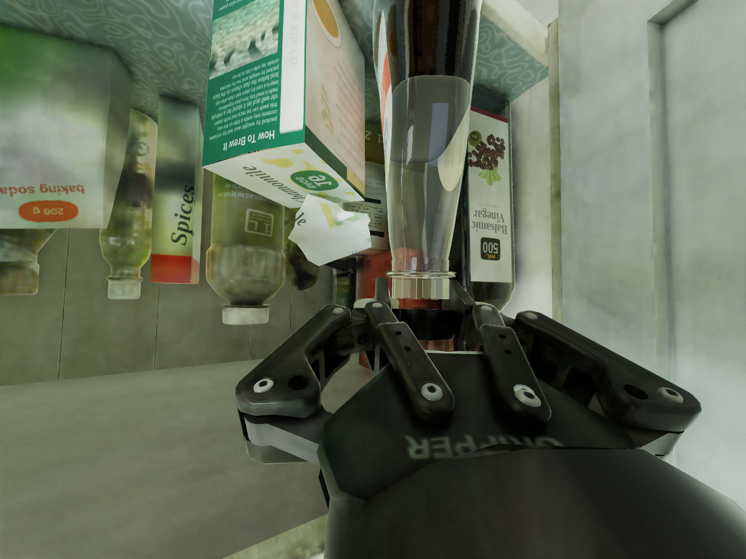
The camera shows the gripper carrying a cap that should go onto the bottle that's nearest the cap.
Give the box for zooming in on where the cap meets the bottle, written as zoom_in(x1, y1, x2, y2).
zoom_in(360, 260, 470, 370)
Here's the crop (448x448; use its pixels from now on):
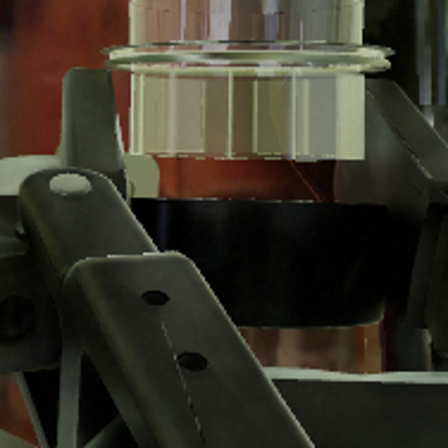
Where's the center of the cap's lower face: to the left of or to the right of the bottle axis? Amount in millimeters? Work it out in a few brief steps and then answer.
Leading end at (239, 200), bottle at (242, 155)
Gap along the axis ≈ 6.3 mm
Pushed straight on, it lands at (240, 157)
Its miss has a component of 2.6 px to the left
Scale that way ≈ 6.88 px/mm
Offset = 2.6 / 6.88 = 0.4 mm
Answer: 0.4 mm left
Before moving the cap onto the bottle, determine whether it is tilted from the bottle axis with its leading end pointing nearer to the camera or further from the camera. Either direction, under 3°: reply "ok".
Further
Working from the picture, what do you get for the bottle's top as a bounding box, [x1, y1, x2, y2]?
[130, 152, 360, 160]
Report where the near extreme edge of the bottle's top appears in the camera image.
(242, 159)
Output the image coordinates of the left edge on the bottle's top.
(128, 153)
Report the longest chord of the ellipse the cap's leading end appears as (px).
288
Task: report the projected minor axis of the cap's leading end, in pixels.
5
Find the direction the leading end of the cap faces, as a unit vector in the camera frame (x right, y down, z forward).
[0.03, -0.99, 0.12]
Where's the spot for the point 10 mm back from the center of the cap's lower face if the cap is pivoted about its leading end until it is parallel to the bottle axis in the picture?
(238, 270)
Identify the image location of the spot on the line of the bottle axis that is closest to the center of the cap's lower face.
(242, 197)
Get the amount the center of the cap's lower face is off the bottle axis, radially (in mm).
8.2
